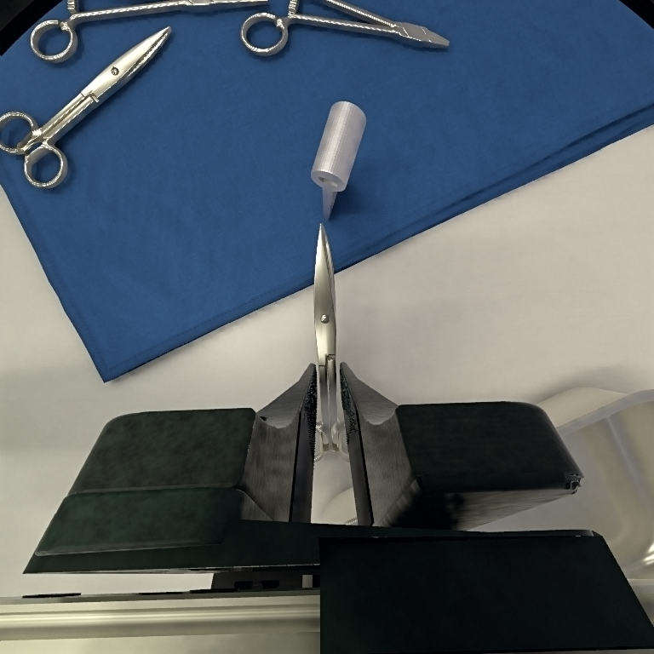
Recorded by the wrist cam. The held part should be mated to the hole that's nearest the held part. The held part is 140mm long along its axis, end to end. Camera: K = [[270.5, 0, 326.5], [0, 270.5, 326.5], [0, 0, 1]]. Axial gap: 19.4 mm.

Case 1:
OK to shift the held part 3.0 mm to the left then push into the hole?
No. Swing the held part's rear end 21.4° to the left and 10.5° toward the viewer, pivoting on its leading end. Then make that move, and guide it straight in.

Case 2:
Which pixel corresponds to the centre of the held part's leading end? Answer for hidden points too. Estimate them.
[321, 223]

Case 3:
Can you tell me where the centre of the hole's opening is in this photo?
[328, 181]

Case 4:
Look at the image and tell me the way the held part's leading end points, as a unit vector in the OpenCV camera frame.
[-0.04, -0.96, -0.27]

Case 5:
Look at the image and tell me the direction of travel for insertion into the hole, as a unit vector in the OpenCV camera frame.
[0.31, -0.95, -0.05]

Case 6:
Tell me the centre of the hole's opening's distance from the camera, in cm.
14.7 cm

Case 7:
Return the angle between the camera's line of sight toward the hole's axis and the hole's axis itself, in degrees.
66.1°

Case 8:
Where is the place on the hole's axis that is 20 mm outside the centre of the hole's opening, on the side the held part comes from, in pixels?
[315, 222]

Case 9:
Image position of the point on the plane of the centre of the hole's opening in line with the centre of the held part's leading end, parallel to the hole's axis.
[333, 183]

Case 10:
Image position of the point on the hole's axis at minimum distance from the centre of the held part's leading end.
[315, 221]

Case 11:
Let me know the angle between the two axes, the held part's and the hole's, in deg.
23.7°
